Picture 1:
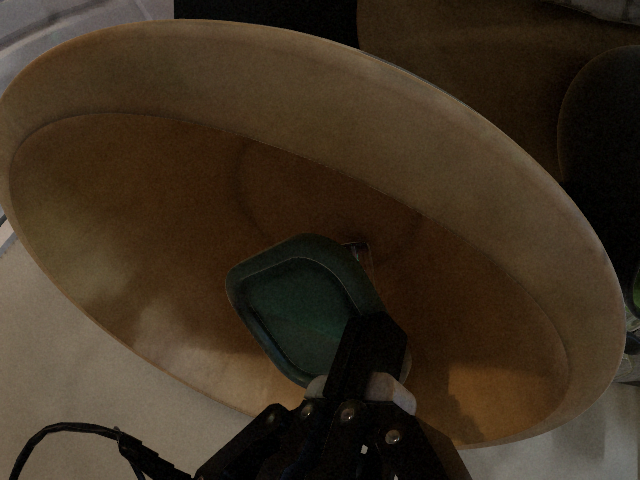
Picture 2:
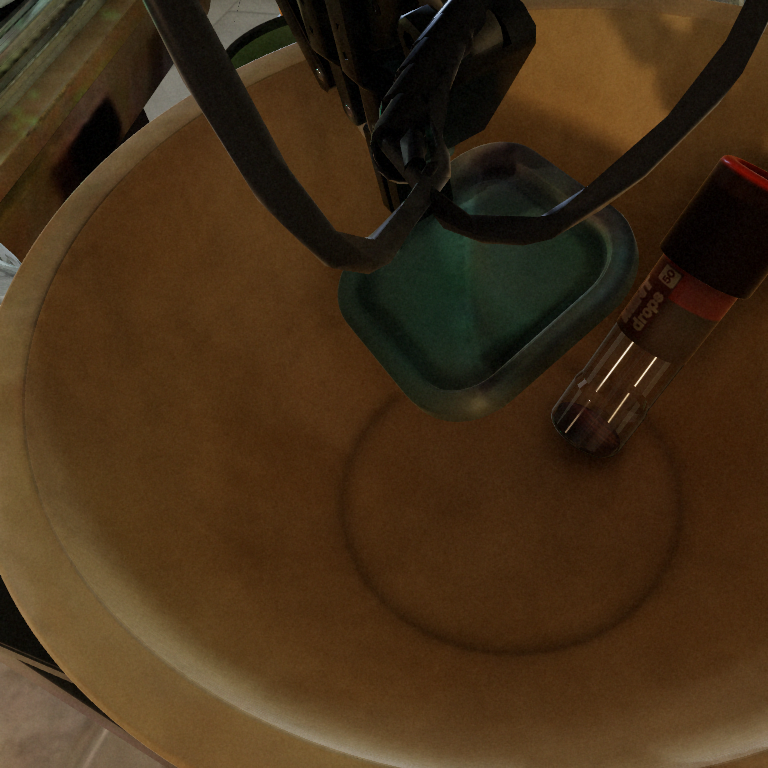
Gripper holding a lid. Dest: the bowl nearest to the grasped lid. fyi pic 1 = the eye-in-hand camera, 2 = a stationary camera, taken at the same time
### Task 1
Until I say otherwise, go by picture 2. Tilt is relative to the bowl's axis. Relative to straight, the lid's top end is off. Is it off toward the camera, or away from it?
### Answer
toward
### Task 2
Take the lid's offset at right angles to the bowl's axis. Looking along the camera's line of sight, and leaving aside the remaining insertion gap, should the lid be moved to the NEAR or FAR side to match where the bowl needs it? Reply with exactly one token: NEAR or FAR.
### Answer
NEAR
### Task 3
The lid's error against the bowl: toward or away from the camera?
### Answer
Away
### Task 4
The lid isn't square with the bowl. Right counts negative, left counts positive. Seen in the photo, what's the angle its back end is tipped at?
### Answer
18°
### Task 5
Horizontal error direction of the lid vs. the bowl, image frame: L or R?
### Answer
L
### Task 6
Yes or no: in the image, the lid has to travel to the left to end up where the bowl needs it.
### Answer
No
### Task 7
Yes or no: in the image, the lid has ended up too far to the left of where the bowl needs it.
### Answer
Yes
